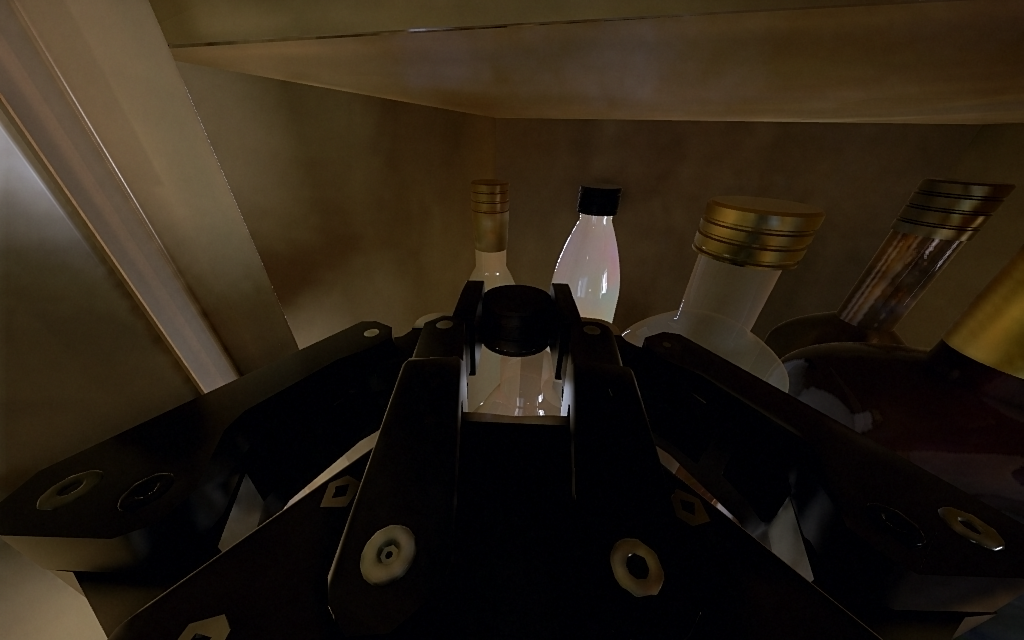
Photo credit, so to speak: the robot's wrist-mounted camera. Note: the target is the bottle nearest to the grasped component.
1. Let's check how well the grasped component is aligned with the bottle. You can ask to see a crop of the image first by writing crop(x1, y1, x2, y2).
crop(450, 280, 590, 420)
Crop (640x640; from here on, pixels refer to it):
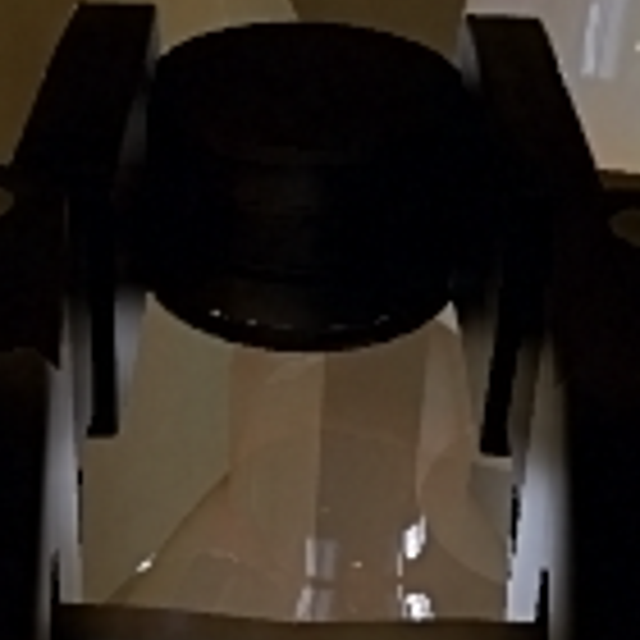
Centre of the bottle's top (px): (355, 369)
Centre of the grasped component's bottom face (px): (300, 263)
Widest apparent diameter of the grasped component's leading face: 318 px
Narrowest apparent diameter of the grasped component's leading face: 165 px
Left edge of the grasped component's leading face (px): (142, 254)
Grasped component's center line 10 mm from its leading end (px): (304, 168)
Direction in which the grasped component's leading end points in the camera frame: [-0.03, 0.88, 0.47]
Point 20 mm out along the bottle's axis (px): (366, 200)
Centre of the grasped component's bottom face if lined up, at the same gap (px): (362, 256)
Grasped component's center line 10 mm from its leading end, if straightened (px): (303, 172)
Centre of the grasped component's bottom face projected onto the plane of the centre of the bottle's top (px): (295, 377)
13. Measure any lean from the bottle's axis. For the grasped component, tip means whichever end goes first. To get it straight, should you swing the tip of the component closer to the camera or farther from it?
farther
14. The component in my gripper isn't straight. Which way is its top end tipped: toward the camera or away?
Away from the camera.
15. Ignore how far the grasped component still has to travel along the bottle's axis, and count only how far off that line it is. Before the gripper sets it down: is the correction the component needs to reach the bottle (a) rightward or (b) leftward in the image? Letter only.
a
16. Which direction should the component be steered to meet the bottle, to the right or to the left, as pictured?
It should be steered to the right.
